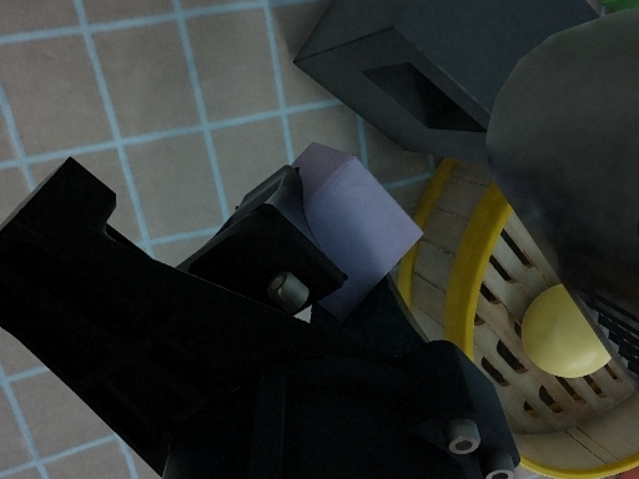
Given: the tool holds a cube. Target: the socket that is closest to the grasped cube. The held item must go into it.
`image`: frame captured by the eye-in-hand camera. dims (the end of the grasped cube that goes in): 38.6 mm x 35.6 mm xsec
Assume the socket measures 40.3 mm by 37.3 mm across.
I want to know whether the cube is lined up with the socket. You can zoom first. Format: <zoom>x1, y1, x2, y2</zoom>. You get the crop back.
<zoom>270, 0, 590, 320</zoom>
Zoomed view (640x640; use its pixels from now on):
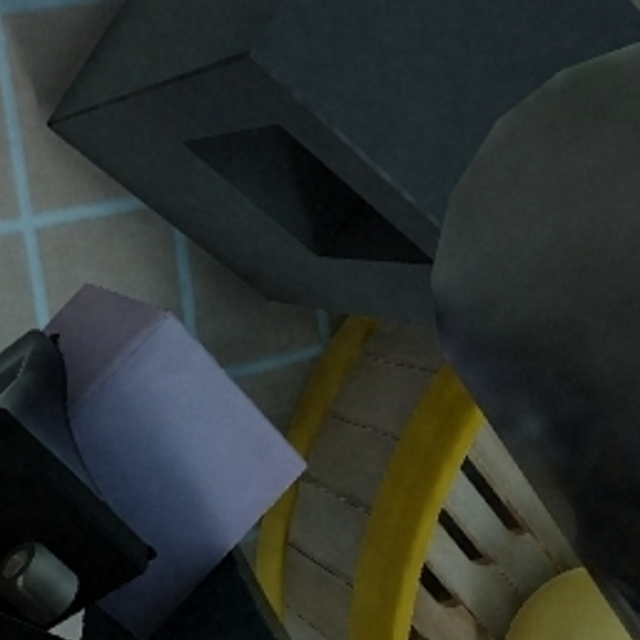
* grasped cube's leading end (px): [193, 366]
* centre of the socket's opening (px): [300, 199]
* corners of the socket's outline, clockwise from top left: [179, 142], [278, 123], [439, 265], [317, 256]
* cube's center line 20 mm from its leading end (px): [112, 454]
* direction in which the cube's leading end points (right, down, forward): [0.68, -0.74, 0.04]
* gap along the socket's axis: 36.0 mm
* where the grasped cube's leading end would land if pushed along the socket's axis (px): [313, 183]
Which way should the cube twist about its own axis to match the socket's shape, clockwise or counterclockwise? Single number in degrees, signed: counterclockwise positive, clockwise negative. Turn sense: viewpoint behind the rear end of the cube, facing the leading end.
4
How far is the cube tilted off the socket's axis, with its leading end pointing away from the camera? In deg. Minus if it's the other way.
5
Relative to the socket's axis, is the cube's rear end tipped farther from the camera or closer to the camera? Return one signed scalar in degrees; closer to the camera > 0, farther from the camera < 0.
5
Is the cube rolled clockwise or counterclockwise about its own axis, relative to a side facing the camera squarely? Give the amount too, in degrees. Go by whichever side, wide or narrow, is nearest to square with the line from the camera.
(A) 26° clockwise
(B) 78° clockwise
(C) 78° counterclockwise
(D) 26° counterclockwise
A
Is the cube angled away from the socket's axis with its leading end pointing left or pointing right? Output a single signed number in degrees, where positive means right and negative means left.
9
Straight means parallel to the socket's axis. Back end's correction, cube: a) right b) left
a
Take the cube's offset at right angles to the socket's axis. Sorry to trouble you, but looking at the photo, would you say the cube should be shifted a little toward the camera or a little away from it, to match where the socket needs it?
away
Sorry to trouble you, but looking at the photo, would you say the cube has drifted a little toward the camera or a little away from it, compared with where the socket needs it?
toward
